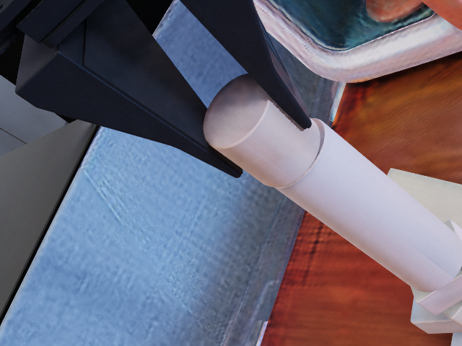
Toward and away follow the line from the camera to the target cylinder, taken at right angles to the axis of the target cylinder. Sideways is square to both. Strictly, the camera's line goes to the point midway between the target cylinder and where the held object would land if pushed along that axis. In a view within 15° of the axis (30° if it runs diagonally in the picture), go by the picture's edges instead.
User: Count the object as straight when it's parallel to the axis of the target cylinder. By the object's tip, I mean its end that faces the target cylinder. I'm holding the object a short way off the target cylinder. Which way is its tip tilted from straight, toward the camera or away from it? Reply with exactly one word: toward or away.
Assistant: away

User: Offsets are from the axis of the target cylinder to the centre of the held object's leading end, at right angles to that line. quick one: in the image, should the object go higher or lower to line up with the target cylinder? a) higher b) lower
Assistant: a

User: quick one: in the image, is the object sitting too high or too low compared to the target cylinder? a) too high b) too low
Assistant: b

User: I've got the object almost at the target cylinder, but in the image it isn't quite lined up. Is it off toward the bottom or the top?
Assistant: bottom
